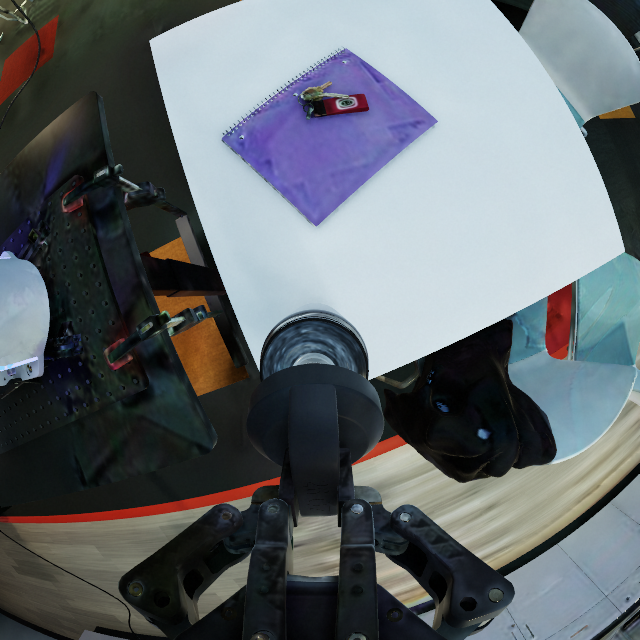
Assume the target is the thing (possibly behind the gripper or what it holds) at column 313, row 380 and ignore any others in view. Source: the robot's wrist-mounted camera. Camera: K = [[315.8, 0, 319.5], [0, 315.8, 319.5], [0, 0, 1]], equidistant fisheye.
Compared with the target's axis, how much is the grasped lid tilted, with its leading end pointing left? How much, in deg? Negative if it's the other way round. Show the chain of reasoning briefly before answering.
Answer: Leading end at (314,413)
50 mm back along its center line: (317,490)
If it were straight, that would be at (314,455)
The difference has a component of 4.4 px right
At about 2.24 px/mm, that's 4.4 / 2.24 = 2.0 mm
Its back end leans asin(2.0 / 50) = 2° that way, so its leading end points left
Answer: 2
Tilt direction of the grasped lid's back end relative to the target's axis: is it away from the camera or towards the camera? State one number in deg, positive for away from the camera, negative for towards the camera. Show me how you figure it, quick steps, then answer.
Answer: If it were straight, the grasped lid would be seen about 21° from end-on
It's seen about 49° from end-on
Its back end leans 49 - 21 = 28° away from the camera, so its leading end points towards the camera
Answer: 28
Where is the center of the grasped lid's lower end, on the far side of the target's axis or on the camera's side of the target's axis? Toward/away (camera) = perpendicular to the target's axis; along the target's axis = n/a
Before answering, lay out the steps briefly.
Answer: Leading end at (314,413), target at (313,380)
Gap along the axis ≈ 24.0 mm
Pushed straight on, it lands at (315,399)
Its miss has a component of 19.5 px away from the camera
Scale that way ≈ 1.48 px/mm
Offset = 19.5 / 1.48 = 13.2 mm
Answer: Far side
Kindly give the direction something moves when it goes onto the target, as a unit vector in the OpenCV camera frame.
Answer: [-0.01, -0.08, 1.00]
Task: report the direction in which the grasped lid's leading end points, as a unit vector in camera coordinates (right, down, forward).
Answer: [-0.03, -0.53, 0.85]
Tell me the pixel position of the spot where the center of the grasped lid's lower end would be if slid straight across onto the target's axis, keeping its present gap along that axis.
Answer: (313,391)
